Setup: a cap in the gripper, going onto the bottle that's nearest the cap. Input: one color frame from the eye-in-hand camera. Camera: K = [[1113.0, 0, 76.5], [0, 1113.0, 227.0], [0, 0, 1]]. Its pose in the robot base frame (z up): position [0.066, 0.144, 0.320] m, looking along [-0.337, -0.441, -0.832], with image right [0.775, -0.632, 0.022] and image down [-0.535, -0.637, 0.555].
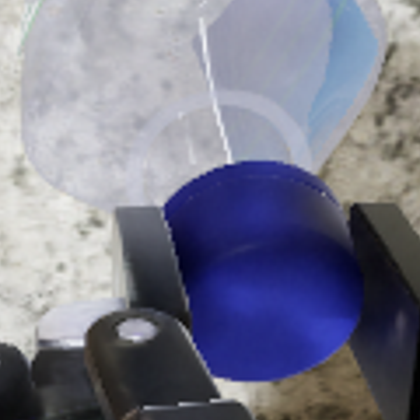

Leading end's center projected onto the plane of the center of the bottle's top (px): [241, 217]

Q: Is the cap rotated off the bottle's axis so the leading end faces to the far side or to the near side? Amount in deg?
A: Near side, 5 degrees

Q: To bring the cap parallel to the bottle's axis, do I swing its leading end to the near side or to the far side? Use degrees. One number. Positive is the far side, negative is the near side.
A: +5

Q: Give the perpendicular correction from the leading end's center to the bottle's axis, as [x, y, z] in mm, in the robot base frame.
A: [-1.9, 0.7, 0.0]
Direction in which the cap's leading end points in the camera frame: [-0.03, -0.63, 0.78]

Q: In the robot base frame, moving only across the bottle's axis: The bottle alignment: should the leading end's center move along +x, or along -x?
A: -x
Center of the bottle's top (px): [228, 221]
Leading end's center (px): [246, 239]
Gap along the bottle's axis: 0.61 cm

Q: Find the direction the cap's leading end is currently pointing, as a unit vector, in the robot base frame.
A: [0.05, 0.08, -1.00]

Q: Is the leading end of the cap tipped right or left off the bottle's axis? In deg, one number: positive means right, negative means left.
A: +1

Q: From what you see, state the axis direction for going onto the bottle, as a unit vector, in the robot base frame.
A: [0.00, 0.00, -1.00]
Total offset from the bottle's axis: 0.21 cm
